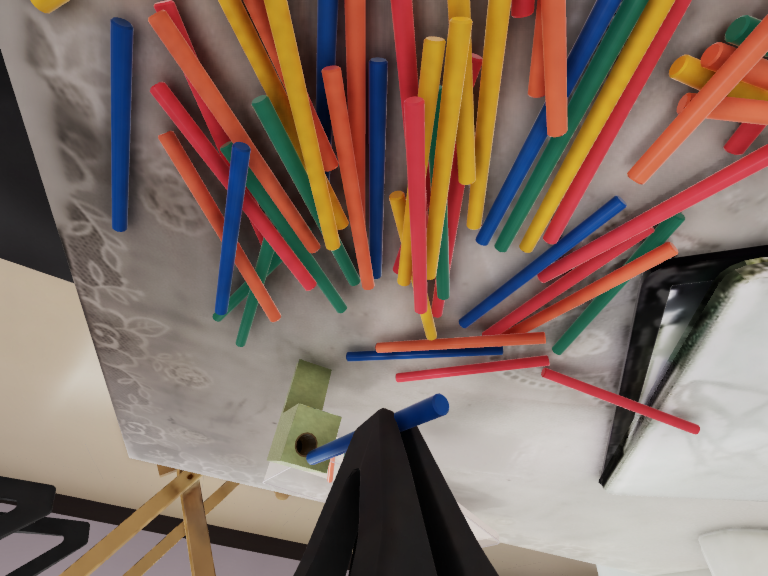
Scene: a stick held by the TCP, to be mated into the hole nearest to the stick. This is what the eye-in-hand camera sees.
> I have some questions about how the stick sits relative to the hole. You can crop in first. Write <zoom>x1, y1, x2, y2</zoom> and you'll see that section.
<zoom>260, 420, 360, 520</zoom>
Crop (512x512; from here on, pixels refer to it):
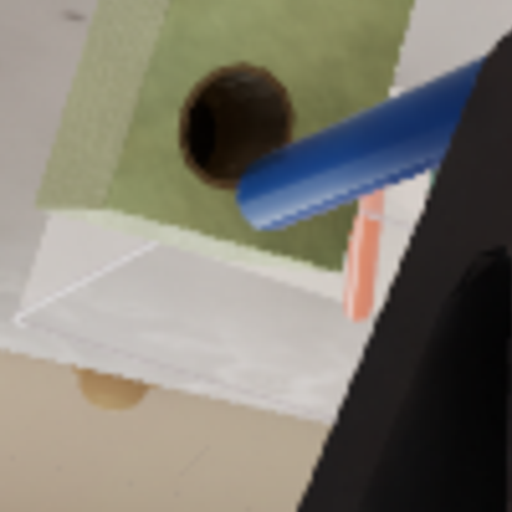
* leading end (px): (267, 193)
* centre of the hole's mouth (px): (237, 126)
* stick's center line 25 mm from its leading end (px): (423, 128)
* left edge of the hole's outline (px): (185, 125)
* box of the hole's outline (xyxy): [186, 71, 286, 182]
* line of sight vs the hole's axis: 12°
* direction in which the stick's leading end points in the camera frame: [-0.52, 0.48, 0.71]

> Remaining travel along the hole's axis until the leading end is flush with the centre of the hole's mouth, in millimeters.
Can't tell exactly from nearly end-on: roughly 0 to 14 mm. A look from the side would settle it.
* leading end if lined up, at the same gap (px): (256, 123)
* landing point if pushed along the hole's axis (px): (247, 194)

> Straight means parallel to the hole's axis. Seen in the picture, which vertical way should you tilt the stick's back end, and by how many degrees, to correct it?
Down, 8°

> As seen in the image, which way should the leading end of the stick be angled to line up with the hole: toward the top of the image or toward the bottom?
top

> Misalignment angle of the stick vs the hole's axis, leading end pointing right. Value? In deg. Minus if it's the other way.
-8

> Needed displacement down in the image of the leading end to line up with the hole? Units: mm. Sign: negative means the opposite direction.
-5

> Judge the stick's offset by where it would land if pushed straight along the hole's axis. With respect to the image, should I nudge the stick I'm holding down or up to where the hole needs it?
up
